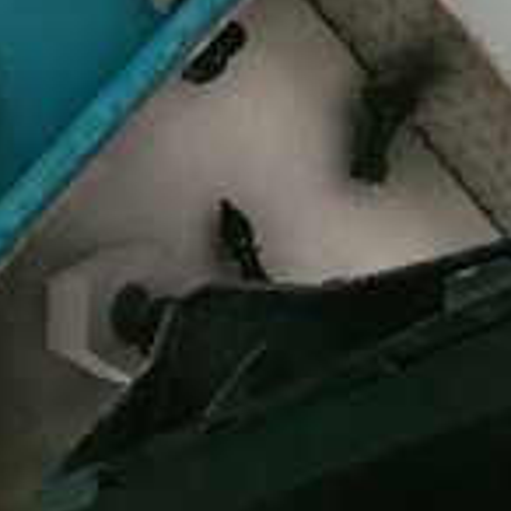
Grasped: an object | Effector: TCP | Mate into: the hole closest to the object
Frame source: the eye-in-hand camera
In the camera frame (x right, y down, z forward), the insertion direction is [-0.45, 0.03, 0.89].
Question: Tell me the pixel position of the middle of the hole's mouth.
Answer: (145, 315)

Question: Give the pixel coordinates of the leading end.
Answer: (164, 330)

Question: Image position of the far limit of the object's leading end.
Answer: (194, 332)

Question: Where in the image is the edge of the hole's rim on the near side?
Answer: (110, 313)

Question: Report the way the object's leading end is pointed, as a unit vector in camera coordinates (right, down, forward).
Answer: [-0.50, 0.04, 0.86]

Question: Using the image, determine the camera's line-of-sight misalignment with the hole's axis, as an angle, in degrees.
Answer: 23 deg

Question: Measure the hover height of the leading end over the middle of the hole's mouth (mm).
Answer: 1 mm

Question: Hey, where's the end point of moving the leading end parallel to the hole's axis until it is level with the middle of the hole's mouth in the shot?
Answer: (162, 330)

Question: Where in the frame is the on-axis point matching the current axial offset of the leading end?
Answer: (146, 315)

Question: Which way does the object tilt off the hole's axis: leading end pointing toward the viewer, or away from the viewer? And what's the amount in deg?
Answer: Unclear from this view: probably between 16 deg toward and 14 deg away. I'd look again from closer, or from another side.

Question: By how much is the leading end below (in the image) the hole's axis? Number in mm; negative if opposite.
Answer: 3

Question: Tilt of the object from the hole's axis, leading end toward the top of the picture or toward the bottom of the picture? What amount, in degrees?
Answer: Hard to tell from this view: probably between 12 deg up and 18 deg down. I'd look again from closer, or from another side.

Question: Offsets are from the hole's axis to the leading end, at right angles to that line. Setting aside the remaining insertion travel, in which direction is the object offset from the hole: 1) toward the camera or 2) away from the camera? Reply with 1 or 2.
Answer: 2

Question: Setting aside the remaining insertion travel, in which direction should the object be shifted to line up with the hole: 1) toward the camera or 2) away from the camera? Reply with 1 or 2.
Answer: 1
